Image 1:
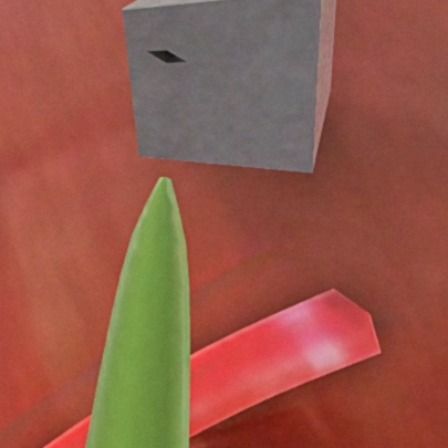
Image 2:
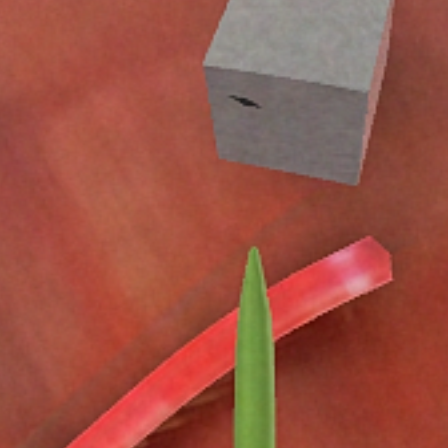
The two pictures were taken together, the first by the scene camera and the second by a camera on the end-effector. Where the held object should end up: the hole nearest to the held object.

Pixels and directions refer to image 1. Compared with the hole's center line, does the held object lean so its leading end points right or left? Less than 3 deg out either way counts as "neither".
Left
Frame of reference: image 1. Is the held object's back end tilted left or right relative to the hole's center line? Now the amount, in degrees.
Right, 15 deg
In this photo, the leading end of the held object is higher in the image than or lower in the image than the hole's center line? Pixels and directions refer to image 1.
Lower
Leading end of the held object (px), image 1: (165,177)
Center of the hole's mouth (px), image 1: (166,56)
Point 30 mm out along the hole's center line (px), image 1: (87,129)
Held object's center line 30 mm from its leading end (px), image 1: (143,386)
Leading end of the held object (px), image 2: (253,247)
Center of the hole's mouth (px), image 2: (245,101)
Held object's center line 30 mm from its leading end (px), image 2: (254,411)
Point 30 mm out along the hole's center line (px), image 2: (199,234)
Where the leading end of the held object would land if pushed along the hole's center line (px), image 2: (288,136)
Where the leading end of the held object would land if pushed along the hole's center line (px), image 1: (216,102)
